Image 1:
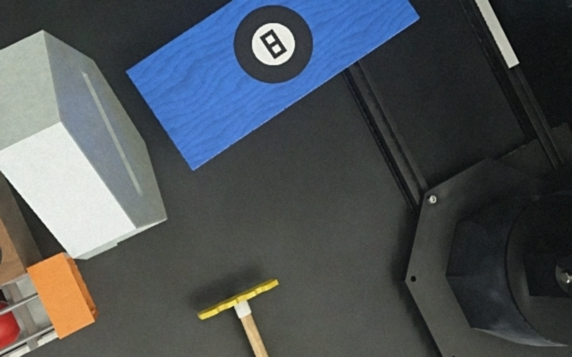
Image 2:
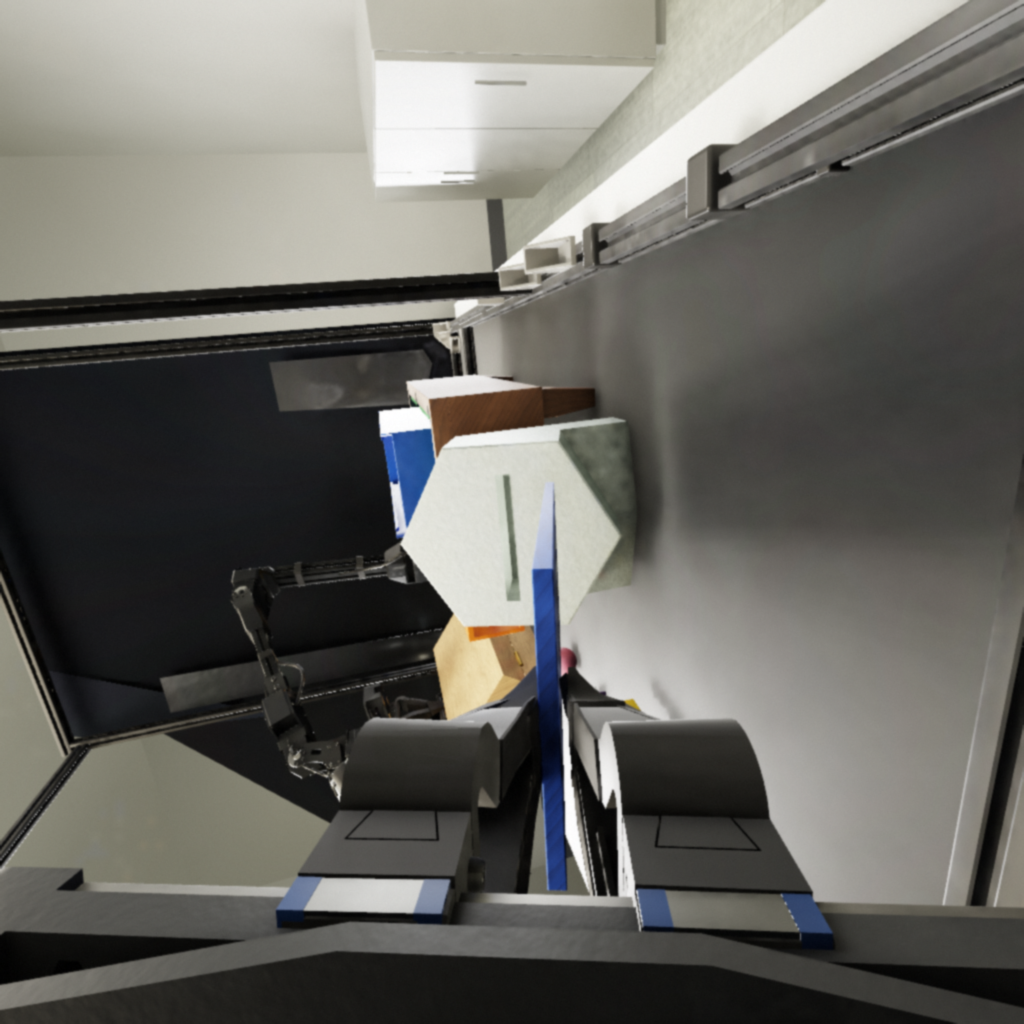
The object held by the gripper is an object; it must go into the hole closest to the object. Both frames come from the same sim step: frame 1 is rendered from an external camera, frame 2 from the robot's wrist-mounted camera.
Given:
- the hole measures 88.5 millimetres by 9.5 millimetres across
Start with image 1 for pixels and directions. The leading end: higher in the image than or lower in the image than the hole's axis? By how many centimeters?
Lower, 0.5 cm
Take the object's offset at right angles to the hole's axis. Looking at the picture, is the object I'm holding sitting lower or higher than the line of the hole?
lower
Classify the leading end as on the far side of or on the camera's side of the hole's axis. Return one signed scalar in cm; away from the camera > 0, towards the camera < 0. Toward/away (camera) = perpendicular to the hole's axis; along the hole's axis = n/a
3.0
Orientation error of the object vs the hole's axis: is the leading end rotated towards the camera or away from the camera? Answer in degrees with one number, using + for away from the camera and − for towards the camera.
-4
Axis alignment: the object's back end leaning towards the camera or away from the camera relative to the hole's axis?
Away
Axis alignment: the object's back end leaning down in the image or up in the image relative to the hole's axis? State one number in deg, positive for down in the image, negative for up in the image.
-8
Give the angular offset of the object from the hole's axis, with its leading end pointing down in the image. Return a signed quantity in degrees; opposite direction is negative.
8
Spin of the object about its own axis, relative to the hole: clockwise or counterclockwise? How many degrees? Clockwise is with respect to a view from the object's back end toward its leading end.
Clockwise, 1 degree
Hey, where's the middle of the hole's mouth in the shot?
[112, 134]
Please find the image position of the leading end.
[159, 121]
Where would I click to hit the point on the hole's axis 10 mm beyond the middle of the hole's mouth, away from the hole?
[126, 127]
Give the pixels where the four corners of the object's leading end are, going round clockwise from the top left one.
[125, 71], [127, 72], [193, 170], [192, 170]
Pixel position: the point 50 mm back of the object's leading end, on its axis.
[218, 81]
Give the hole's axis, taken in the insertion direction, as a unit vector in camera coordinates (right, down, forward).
[-0.90, 0.43, 0.01]
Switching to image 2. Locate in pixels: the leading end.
[552, 551]
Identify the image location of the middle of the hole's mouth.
[508, 540]
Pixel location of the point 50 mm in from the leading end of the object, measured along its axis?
[552, 574]
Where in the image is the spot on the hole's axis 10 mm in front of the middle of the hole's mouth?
[506, 545]
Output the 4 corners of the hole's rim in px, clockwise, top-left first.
[494, 474], [509, 474], [520, 600], [506, 601]
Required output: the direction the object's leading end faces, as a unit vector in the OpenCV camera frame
[0.08, -0.16, 0.98]
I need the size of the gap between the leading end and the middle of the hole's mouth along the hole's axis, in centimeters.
2.5 cm
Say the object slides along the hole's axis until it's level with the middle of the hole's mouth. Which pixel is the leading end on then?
[554, 536]
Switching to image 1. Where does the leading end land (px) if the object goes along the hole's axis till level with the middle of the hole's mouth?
[127, 136]
